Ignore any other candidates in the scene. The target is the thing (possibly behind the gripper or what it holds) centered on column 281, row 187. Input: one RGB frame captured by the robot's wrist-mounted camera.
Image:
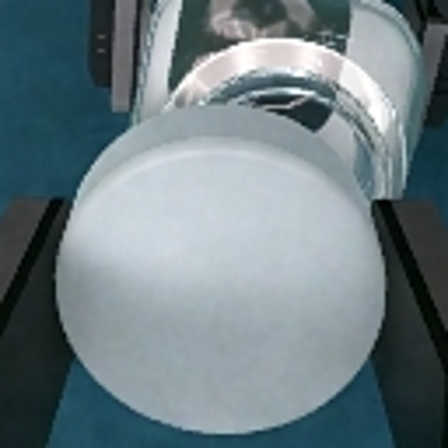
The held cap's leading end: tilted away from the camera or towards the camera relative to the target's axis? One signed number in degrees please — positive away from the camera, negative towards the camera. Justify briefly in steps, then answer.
If it were straight, the held cap would be seen about 21° from end-on
It's seen about 29° from end-on
Its rear end leans 29 - 21 = 8° away from the camera, so its leading end points towards the camera
=> -8
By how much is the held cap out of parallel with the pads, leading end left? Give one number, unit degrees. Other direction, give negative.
0
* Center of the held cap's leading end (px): (220, 246)
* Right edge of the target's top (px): (386, 182)
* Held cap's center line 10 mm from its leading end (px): (218, 289)
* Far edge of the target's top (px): (287, 287)
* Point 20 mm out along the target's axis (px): (289, 231)
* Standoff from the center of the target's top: 26.0 mm
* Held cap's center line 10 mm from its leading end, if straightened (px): (218, 277)
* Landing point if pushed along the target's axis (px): (223, 187)
